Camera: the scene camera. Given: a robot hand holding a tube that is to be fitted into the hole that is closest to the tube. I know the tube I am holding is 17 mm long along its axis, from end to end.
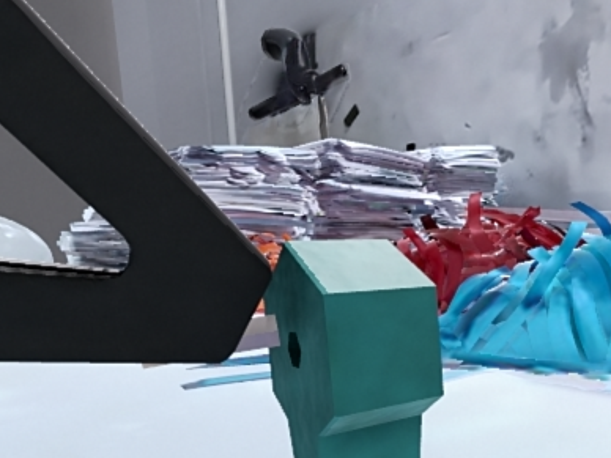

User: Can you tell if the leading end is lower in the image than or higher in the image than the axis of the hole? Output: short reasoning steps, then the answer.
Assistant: Leading end at (277, 329), hole at (294, 349)
Gap along the axis ≈ 2.3 mm
Pushed straight in, it lands at (293, 328)
Its miss has a component of 21.7 px toward the top of the picture
Scale that way ≈ 6.98 px/mm
Offset = 21.7 / 6.98 = 3.1 mm
Answer: Higher

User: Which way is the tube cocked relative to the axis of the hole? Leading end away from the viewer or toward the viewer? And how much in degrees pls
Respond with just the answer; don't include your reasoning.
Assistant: 14° toward
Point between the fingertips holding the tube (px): (250, 311)
